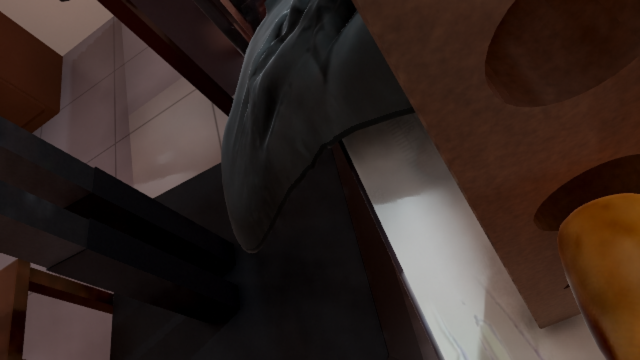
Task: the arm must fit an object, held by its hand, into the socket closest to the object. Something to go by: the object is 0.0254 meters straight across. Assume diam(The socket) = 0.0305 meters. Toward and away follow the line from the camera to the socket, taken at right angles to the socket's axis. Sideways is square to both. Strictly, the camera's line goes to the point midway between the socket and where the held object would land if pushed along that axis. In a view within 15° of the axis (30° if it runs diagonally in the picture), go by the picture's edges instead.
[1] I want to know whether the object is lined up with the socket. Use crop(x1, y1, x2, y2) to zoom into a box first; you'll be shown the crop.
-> crop(440, 100, 640, 300)
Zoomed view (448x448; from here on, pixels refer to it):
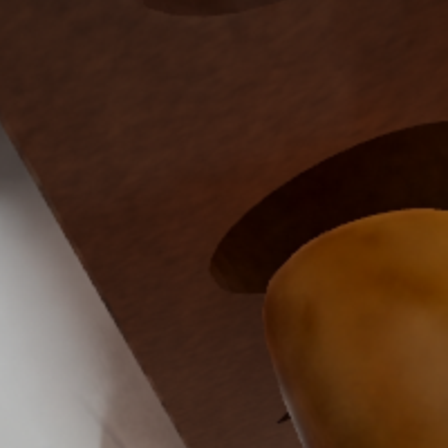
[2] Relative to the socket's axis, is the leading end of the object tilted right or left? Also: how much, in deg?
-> Right, 11 degrees
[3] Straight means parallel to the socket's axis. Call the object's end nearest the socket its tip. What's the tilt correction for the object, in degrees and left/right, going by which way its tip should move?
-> 11° left
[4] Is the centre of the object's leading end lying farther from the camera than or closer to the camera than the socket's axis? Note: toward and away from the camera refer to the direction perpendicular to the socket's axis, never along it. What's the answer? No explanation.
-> Closer
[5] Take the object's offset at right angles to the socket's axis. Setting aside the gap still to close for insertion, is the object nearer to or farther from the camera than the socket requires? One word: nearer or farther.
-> nearer
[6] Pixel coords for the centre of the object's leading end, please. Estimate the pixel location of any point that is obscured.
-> (366, 237)
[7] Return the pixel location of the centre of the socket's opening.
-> (346, 215)
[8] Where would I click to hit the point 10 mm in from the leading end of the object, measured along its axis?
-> (404, 325)
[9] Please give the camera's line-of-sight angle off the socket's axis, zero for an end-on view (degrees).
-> 68 degrees
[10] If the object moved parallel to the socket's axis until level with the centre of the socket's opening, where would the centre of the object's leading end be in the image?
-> (344, 207)
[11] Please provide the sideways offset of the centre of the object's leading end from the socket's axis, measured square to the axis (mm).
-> 2 mm
